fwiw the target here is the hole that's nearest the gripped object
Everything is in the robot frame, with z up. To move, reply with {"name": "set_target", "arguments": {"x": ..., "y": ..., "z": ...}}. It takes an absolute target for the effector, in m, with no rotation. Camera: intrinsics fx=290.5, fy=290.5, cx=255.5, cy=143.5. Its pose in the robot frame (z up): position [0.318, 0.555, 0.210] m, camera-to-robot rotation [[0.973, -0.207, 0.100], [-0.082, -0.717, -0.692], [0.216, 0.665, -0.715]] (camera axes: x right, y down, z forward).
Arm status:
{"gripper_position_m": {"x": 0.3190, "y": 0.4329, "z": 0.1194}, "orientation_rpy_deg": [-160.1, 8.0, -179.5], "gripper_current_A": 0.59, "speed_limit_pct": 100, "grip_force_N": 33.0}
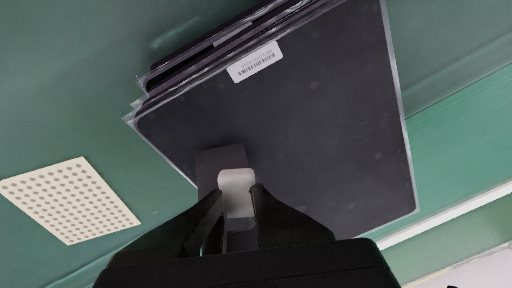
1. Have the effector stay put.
{"name": "set_target", "arguments": {"x": 0.3190, "y": 0.4329, "z": 0.1194}}

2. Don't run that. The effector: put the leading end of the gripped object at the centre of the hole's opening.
{"name": "set_target", "arguments": {"x": 0.3121, "y": 0.4306, "z": 0.1195}}
